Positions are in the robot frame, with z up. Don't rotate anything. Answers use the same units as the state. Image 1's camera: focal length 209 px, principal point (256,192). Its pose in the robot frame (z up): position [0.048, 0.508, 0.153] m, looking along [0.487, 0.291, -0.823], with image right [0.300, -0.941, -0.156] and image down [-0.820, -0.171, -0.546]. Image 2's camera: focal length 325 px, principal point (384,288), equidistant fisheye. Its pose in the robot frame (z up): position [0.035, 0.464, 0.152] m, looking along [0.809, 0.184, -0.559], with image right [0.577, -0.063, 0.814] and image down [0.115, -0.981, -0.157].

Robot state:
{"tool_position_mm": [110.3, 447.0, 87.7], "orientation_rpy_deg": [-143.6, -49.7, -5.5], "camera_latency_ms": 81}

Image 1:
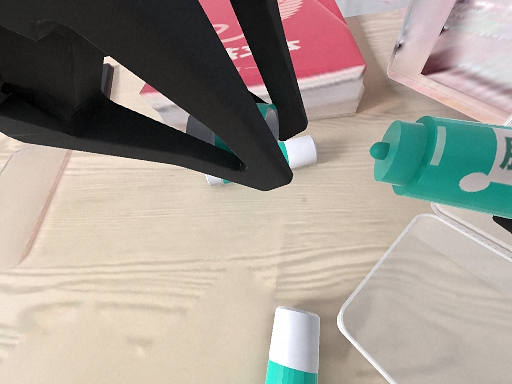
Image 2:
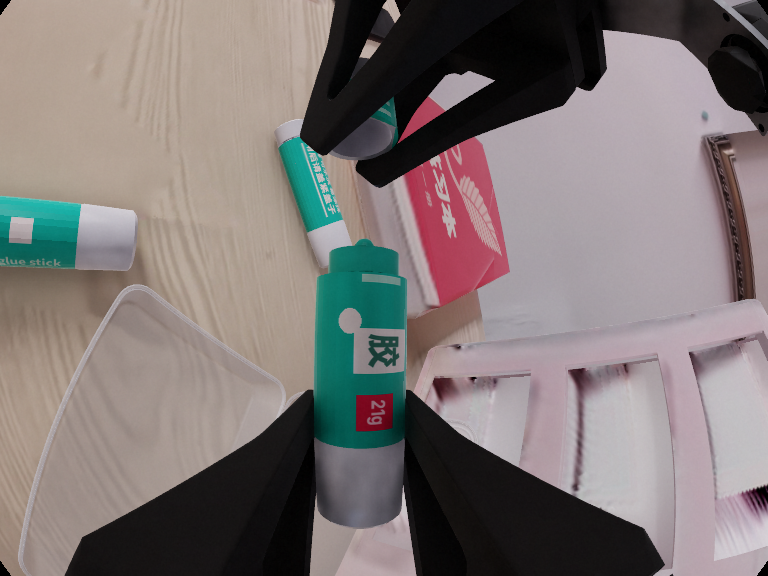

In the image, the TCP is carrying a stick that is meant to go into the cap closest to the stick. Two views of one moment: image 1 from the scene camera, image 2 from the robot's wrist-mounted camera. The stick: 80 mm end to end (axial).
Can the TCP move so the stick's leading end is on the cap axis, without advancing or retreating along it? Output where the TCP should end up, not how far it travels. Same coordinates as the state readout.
[108.4, 447.0, 89.2]
